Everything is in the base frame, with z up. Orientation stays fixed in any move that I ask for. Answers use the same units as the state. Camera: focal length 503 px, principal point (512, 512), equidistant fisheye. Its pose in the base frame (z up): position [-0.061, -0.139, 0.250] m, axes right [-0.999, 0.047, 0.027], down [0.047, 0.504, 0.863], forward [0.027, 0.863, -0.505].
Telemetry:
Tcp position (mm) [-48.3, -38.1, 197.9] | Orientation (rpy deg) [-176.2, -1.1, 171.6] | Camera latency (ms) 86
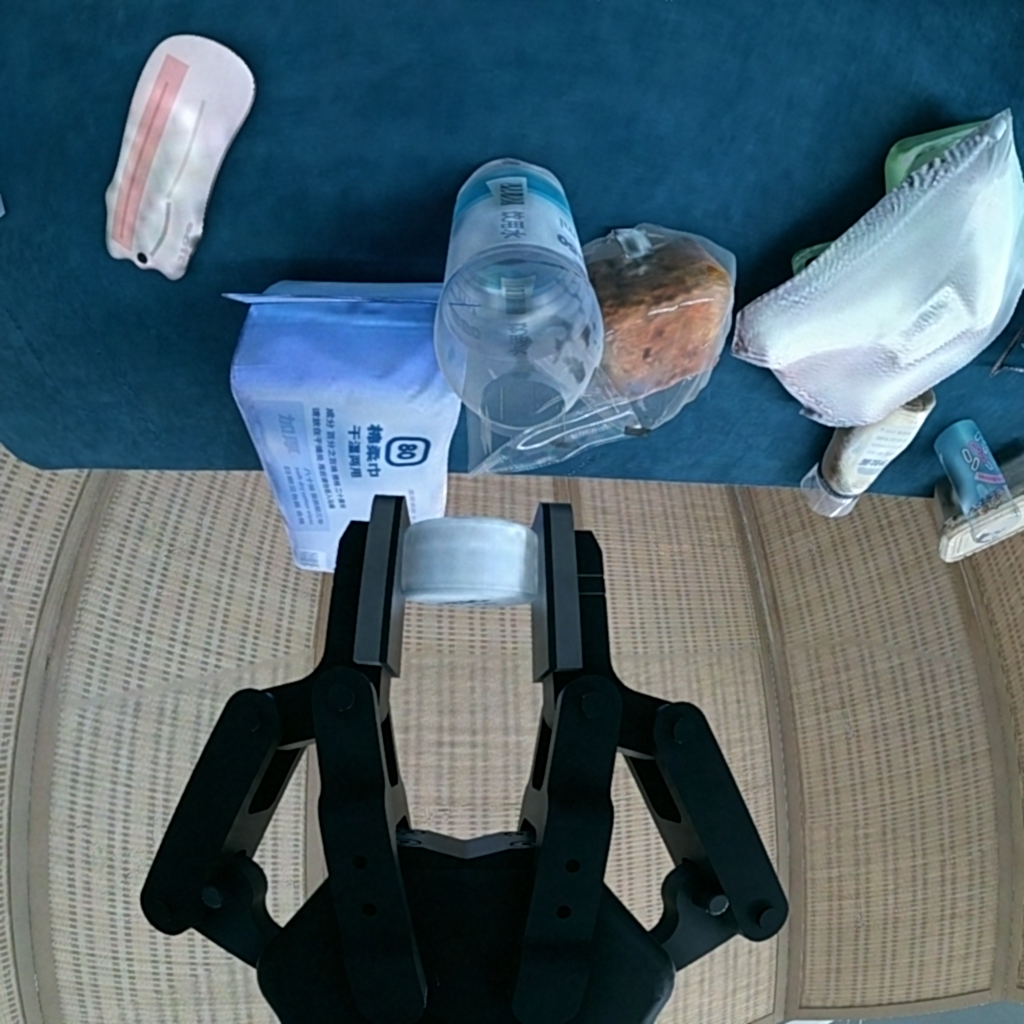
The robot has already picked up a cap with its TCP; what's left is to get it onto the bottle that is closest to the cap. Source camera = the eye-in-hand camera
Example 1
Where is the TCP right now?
[-48.3, -38.1, 197.9]

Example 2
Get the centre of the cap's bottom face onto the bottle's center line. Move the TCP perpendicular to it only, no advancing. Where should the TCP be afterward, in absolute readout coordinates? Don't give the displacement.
[-61.7, -27.1, 197.9]

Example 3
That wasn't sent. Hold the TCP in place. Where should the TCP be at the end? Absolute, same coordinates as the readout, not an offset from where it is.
[-48.3, -38.1, 197.9]
